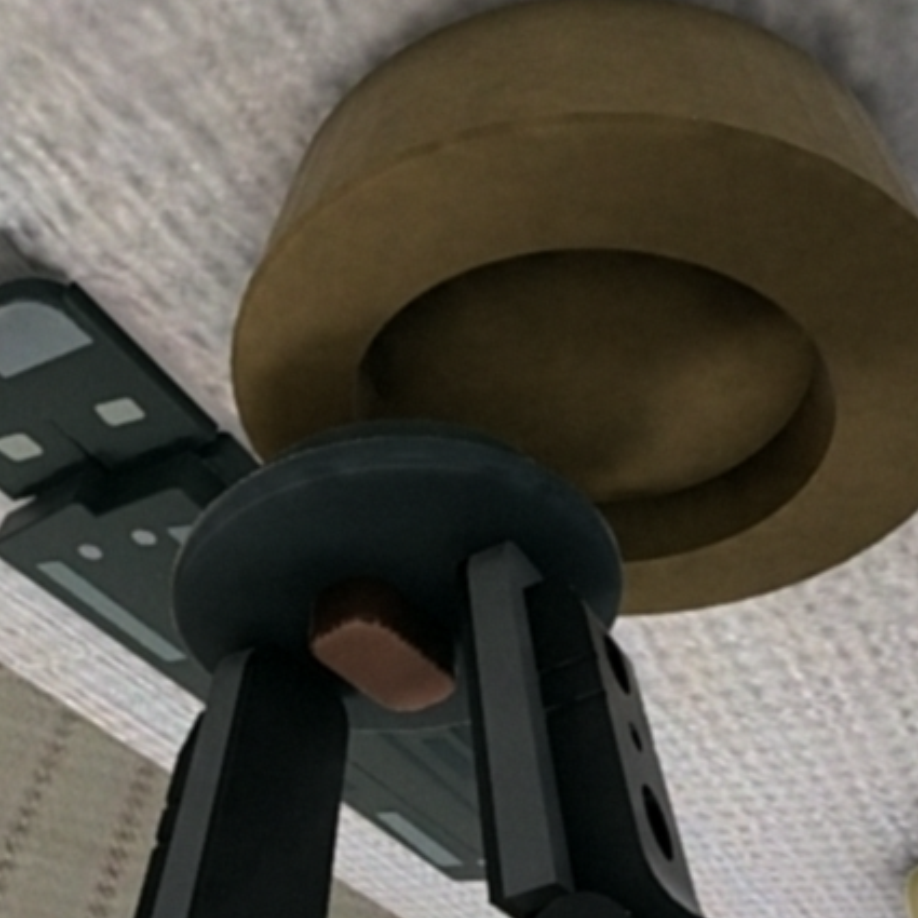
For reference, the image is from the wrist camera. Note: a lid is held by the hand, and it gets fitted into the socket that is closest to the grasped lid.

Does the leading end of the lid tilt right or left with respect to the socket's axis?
left
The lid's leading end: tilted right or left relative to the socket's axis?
left
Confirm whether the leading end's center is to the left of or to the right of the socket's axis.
left
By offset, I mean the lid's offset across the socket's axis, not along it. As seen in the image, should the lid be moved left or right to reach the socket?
Right
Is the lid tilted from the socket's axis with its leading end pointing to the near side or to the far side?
far side
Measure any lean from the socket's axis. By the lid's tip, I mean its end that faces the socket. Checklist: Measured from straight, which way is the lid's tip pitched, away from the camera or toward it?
The tip is pitched 5° away from the camera.
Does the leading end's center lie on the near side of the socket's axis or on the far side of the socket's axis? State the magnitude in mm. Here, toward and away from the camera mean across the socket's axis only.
17 mm to the far side
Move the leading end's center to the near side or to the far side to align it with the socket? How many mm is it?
17 mm to the near side
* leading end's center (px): x=398, y=537
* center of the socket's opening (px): x=583, y=432
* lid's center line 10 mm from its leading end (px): x=399, y=598
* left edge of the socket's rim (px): x=352, y=412
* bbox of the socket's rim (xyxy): [352, 248, 836, 563]
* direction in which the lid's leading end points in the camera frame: [-0.05, -0.55, 0.83]
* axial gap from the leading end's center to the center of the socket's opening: 9 mm
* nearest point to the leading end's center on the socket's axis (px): x=585, y=485
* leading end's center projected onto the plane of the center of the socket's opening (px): x=406, y=486
